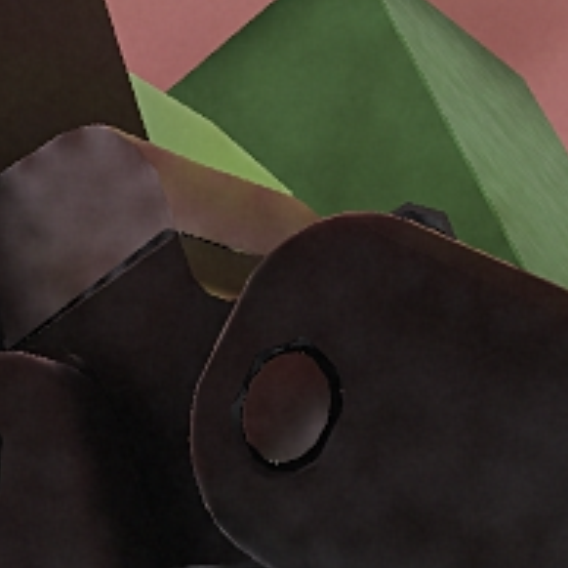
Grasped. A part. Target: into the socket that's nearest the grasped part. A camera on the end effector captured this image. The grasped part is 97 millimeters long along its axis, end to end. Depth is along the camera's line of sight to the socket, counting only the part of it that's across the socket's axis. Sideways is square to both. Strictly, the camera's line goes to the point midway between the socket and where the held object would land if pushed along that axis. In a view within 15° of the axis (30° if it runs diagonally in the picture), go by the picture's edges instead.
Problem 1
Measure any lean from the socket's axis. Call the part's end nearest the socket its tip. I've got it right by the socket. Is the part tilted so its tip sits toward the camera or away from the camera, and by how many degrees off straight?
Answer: Tip away from the camera, 5°
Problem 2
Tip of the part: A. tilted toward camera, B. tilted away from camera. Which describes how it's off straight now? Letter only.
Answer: B
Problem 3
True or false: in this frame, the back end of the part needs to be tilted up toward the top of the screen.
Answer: True
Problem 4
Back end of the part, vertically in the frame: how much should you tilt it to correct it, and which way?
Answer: 4°, up
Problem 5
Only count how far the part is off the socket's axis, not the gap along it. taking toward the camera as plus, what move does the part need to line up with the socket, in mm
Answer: +1.7 mm
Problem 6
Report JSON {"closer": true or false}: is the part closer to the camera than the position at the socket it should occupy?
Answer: {"closer": false}
